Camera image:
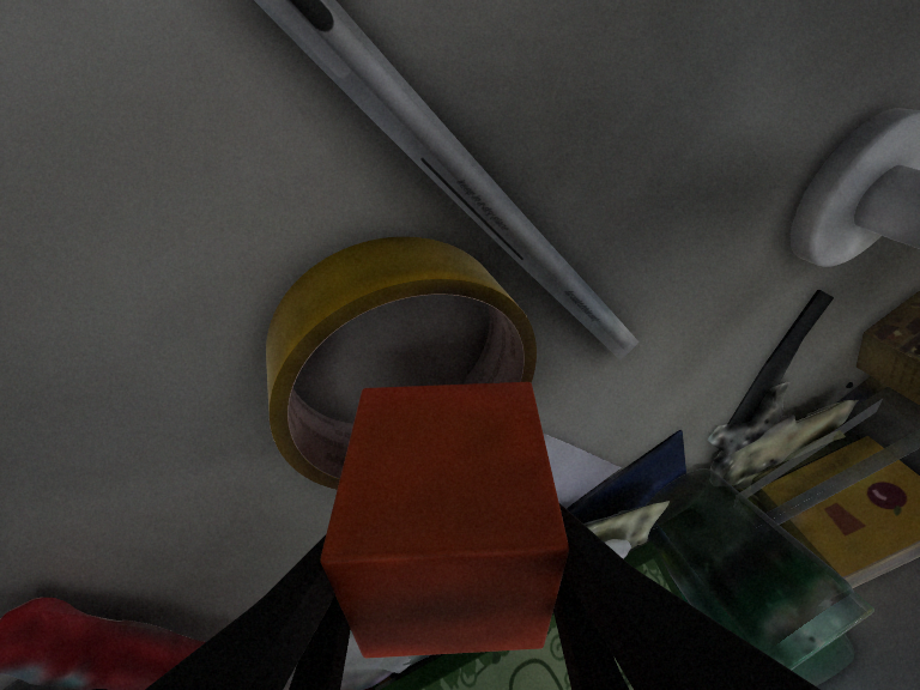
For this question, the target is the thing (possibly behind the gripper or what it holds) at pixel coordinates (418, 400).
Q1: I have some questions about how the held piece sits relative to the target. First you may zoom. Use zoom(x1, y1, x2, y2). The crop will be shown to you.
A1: zoom(180, 160, 630, 610)
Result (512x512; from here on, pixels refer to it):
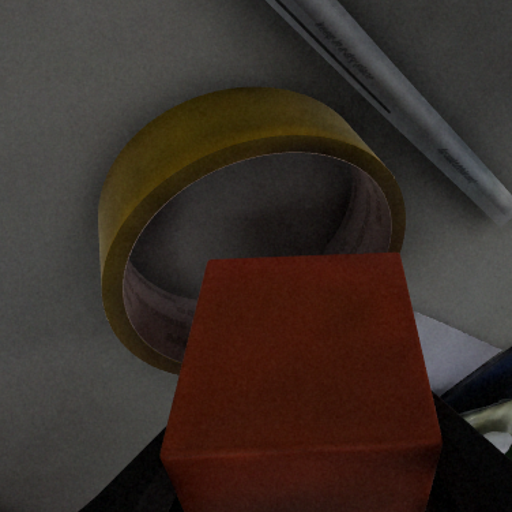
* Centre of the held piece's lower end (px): (307, 320)
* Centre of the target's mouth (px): (271, 273)
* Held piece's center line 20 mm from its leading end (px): (308, 384)
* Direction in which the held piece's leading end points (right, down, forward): [-0.04, -0.59, 0.80]
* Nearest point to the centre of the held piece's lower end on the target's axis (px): (283, 301)
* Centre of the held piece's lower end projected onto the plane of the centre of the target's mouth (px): (293, 292)
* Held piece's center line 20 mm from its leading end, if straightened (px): (335, 379)
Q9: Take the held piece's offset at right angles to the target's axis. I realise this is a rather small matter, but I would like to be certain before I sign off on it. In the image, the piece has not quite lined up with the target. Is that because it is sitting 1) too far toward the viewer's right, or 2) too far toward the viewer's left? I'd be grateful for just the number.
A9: 1
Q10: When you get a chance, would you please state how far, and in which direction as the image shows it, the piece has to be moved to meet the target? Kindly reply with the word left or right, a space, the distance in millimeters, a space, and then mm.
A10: left 3 mm
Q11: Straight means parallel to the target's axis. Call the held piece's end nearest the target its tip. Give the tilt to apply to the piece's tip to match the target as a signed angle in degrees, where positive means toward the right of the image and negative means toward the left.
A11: -19°
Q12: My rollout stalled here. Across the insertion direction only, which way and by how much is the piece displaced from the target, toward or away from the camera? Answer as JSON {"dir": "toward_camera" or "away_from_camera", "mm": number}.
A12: {"dir": "away_from_camera", "mm": 12}
